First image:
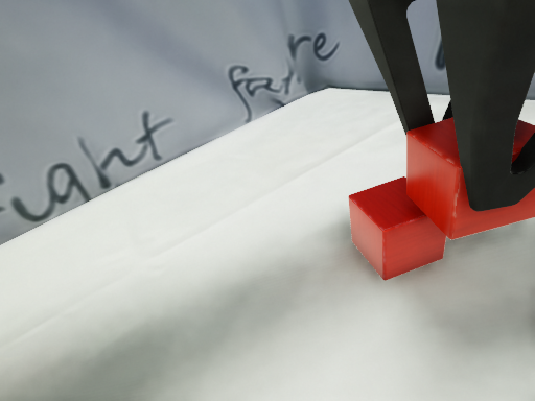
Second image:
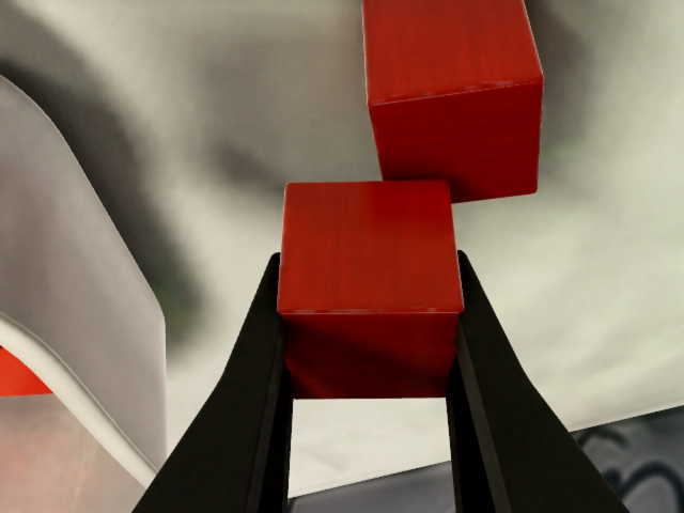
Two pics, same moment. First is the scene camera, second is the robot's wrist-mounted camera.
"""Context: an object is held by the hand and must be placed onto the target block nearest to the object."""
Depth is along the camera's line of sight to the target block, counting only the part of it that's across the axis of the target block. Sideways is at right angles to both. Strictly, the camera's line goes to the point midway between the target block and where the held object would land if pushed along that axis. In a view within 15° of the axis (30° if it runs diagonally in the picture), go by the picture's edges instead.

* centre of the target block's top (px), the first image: [395, 199]
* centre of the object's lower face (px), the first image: [464, 204]
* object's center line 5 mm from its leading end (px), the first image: [466, 194]
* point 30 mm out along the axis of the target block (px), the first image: [396, 138]
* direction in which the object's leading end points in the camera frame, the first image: [0.26, 0.79, 0.55]
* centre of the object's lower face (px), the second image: [366, 231]
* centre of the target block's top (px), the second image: [458, 152]
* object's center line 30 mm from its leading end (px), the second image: [369, 355]
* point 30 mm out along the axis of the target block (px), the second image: [478, 283]
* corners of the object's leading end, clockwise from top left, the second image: [284, 179], [448, 176], [436, 276], [296, 278]
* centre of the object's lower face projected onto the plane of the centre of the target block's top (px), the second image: [365, 219]
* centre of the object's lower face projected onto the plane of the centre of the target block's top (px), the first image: [463, 211]
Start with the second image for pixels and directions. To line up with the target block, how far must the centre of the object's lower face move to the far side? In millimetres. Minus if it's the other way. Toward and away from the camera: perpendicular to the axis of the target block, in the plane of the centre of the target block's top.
-17.1
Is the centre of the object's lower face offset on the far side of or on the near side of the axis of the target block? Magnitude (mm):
far side, 17.1 mm
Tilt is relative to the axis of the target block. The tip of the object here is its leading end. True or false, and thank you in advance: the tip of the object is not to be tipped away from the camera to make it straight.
True
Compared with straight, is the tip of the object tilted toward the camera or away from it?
The tip is tilted 3° away from the camera.
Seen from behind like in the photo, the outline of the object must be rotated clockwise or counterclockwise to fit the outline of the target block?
counterclockwise
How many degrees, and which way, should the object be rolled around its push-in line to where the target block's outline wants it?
9° counterclockwise.
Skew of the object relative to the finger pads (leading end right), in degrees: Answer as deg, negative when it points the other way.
0
